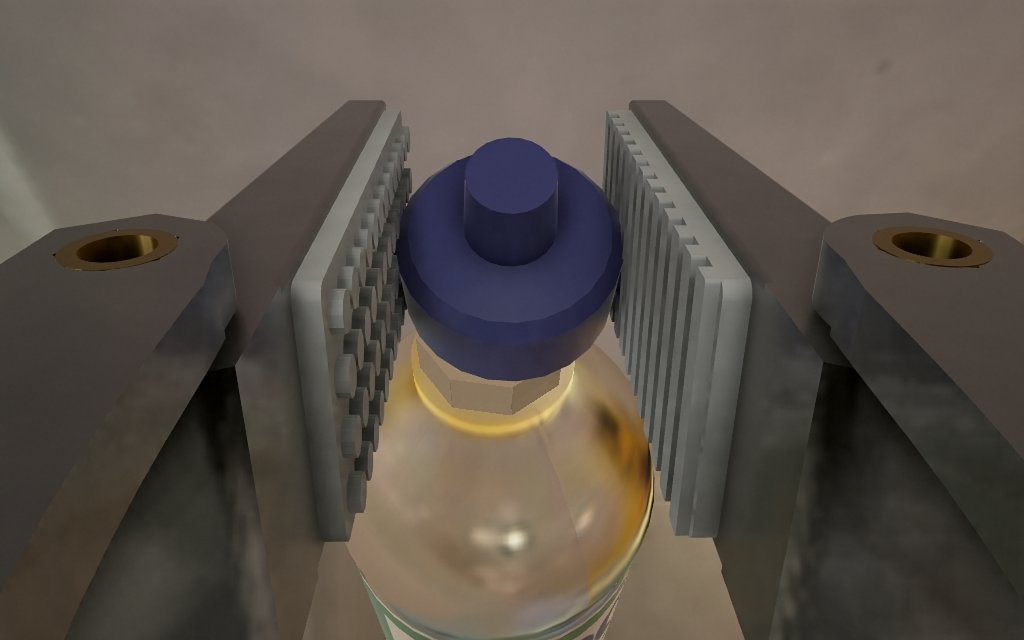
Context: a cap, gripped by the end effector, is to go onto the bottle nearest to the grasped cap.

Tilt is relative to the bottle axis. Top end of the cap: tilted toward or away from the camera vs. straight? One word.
toward

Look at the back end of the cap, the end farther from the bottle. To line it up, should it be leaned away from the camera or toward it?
Away

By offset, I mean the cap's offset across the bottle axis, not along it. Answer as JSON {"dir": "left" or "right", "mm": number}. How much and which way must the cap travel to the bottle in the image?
{"dir": "left", "mm": 1.9}
